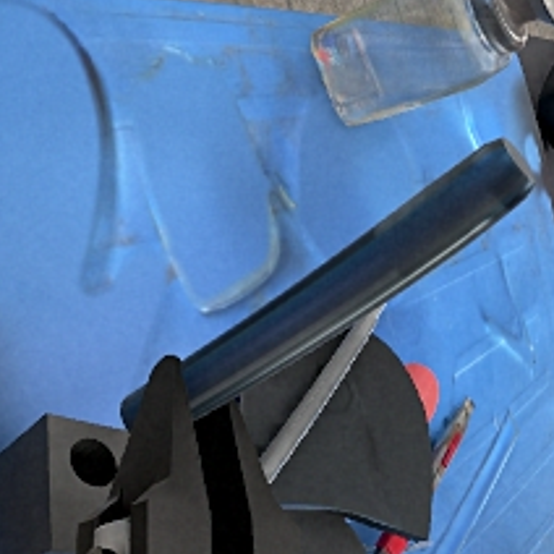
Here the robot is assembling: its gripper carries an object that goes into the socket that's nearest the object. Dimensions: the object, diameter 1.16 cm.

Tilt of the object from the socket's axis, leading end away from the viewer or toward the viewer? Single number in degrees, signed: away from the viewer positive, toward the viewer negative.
-2.0
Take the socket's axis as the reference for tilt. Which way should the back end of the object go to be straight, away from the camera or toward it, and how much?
Toward the camera, 2.0 degrees.
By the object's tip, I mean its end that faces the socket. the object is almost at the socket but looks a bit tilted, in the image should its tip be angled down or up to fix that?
its tip should be angled down.
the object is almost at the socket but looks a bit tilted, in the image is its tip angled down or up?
its tip is angled up.
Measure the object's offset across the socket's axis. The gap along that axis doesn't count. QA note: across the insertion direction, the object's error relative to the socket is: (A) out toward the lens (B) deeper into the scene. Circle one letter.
A
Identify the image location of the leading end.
(143, 418)
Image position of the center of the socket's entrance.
(93, 462)
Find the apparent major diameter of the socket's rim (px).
53 px
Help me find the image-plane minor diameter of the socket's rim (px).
42 px
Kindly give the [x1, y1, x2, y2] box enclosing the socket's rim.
[69, 437, 117, 487]
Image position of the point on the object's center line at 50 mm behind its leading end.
(324, 303)
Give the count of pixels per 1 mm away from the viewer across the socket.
3.3
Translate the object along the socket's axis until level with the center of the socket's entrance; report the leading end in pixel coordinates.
(78, 465)
